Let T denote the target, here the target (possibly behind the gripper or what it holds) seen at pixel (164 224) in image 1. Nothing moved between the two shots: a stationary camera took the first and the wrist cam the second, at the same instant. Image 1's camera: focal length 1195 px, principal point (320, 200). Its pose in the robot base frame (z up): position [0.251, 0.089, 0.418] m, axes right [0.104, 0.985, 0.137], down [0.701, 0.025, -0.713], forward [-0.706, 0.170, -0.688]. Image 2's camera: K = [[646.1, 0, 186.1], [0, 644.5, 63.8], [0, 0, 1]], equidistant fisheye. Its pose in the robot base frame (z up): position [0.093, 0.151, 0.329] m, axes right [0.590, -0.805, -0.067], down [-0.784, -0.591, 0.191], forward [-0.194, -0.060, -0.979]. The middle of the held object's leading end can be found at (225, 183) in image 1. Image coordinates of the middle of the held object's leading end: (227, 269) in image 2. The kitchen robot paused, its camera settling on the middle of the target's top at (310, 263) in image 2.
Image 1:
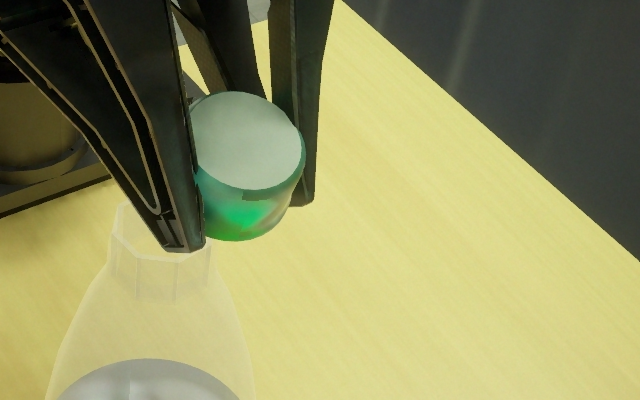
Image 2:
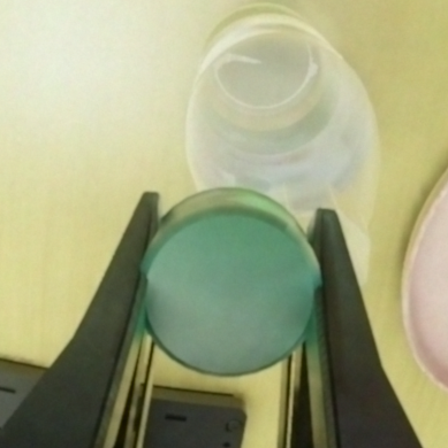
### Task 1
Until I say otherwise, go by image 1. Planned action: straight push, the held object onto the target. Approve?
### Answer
Not yet. Swing the held object's tail end 9° left and 12° away from the camera, pivoting on its leading end. Shift the held object 13 mm left and 10 mm toward the camera. Then push it straight on.

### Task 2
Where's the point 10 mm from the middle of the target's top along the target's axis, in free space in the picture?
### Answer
(166, 194)

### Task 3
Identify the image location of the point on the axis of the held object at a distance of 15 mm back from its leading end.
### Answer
(240, 148)

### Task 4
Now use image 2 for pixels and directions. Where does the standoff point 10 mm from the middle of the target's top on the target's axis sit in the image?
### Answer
(316, 288)

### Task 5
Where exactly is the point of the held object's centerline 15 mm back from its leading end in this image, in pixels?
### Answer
(229, 291)

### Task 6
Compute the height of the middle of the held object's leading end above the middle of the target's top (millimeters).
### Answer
6 mm

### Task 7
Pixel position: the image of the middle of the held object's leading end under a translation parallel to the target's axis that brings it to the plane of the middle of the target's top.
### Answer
(228, 255)

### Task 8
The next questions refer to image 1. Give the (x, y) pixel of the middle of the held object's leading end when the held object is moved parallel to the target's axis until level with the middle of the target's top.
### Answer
(223, 201)
